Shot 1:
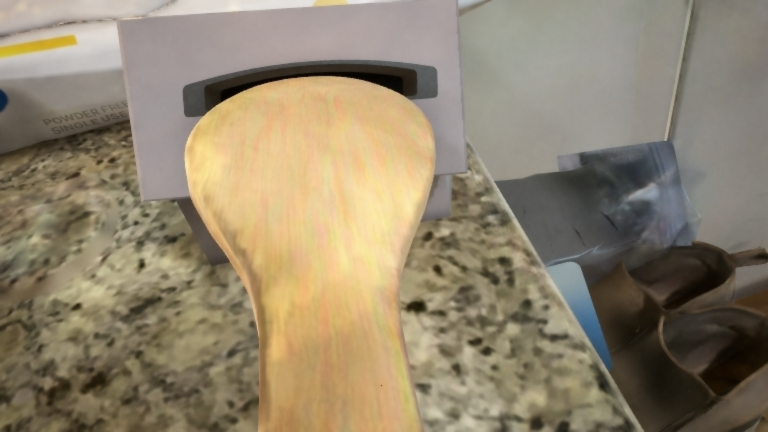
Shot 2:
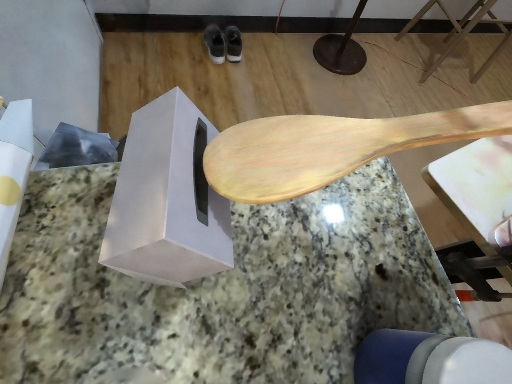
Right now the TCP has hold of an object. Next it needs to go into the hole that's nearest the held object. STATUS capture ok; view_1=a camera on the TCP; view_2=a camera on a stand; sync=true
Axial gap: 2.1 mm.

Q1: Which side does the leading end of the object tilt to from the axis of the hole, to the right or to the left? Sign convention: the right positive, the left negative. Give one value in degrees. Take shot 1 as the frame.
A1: -2

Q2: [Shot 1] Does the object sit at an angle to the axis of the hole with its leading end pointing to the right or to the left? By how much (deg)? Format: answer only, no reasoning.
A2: Left, 2 degrees

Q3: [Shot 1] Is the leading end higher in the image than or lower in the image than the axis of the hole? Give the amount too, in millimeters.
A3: Higher, 0.2 mm

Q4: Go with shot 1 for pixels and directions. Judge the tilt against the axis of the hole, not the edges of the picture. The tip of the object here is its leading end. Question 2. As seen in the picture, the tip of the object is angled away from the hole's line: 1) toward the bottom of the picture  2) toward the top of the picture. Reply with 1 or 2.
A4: 2

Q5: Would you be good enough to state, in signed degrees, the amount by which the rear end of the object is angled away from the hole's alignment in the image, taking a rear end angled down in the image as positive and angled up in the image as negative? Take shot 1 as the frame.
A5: +23°
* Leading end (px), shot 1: (305, 83)
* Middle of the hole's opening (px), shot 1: (311, 84)
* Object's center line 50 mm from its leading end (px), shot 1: (310, 157)
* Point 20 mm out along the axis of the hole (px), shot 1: (311, 80)
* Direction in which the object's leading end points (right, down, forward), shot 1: [-0.13, -0.52, 0.84]
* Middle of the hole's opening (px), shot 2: (200, 163)
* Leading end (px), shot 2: (203, 164)
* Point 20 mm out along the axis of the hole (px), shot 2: (229, 150)
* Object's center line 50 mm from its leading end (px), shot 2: (288, 152)
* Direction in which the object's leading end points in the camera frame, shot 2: [-0.99, 0.14, 0.00]
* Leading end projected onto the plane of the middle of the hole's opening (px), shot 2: (200, 165)
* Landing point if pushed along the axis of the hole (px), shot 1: (305, 83)

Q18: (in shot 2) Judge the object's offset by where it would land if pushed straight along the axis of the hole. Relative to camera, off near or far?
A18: Near
